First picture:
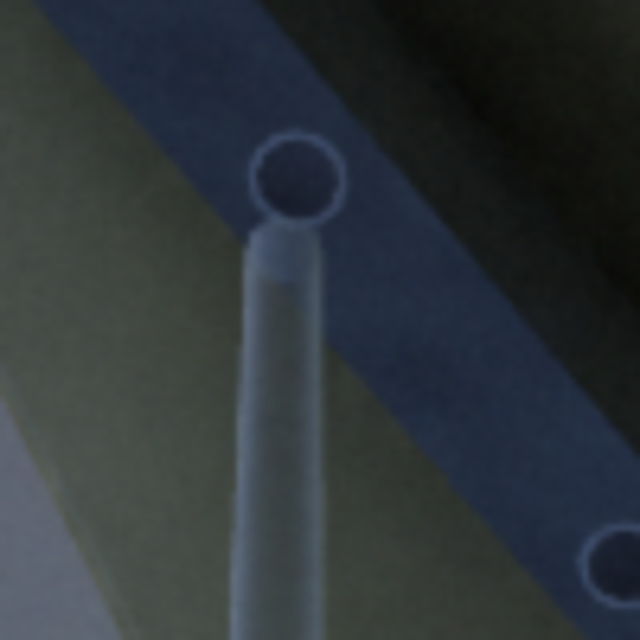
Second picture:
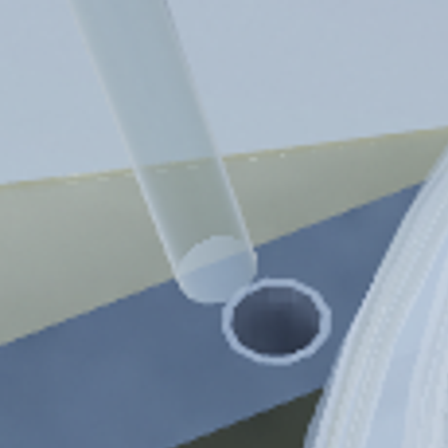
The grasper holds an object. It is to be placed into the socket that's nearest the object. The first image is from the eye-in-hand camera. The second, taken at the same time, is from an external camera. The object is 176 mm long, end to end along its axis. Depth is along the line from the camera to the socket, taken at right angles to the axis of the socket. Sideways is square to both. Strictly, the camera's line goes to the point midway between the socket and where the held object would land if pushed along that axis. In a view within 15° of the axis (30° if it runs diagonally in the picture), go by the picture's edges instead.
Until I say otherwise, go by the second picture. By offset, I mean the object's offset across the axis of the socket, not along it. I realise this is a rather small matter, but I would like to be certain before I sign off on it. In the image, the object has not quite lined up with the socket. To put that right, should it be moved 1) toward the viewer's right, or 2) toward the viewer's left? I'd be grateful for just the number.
1

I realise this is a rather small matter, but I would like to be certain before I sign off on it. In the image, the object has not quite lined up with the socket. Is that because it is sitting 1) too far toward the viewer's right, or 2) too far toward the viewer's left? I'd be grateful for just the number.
2

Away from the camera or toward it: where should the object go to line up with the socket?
Toward it

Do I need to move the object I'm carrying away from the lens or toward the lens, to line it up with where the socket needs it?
I need to move it toward the lens.

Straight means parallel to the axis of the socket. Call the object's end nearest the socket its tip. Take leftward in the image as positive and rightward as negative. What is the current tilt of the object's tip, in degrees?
-11°

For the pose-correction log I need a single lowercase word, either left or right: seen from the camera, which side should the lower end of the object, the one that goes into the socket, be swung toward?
left

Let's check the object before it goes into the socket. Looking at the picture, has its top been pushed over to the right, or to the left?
Left

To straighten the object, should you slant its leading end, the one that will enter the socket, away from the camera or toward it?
toward
